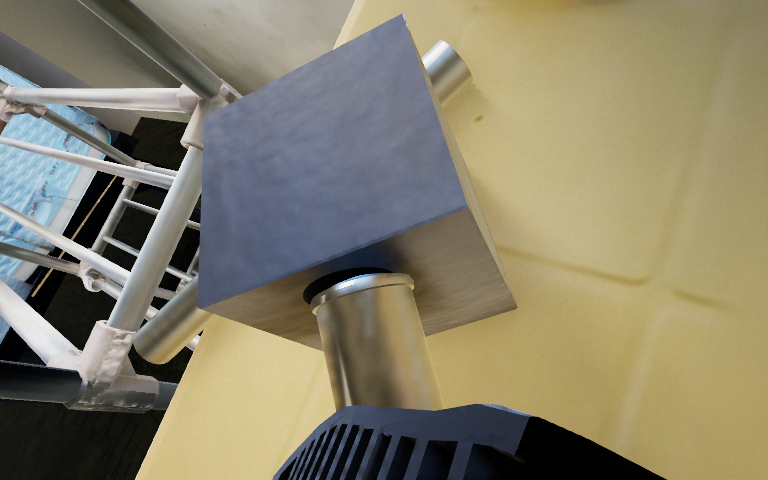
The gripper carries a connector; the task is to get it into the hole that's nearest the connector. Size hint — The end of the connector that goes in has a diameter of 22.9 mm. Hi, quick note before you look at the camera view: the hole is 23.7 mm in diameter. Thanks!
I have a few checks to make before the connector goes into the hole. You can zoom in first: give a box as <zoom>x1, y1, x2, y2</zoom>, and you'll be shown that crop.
<zoom>230, 170, 530, 470</zoom>
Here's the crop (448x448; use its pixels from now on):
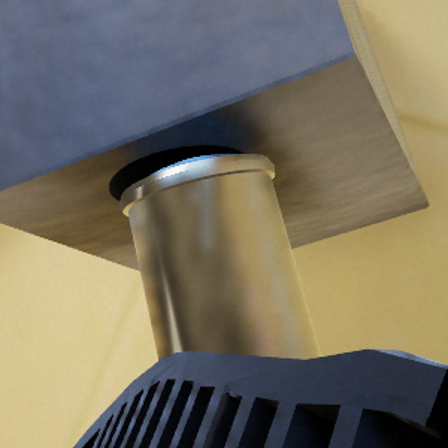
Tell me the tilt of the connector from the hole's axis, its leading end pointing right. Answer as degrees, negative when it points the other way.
-4.1
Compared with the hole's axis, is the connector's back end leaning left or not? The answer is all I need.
No
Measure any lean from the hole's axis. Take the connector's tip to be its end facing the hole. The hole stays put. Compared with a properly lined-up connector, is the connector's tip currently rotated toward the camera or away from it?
The tip is rotated 11.0° toward the camera.
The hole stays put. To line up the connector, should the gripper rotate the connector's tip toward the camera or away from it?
Rotate the tip 11.0° away from the camera.
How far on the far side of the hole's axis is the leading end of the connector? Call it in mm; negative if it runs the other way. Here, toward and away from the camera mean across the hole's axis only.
-9
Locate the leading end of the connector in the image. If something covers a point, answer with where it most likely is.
(192,162)
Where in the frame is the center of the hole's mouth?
(183,179)
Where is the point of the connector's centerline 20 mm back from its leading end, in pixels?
(225,299)
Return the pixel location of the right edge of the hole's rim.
(255,167)
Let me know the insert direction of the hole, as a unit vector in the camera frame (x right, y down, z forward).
[-0.18, -0.85, 0.49]
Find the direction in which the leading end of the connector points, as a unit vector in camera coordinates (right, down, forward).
[-0.25, -0.92, 0.31]
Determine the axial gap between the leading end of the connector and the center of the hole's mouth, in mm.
2 mm
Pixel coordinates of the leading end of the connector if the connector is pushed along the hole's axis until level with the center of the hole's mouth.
(190,152)
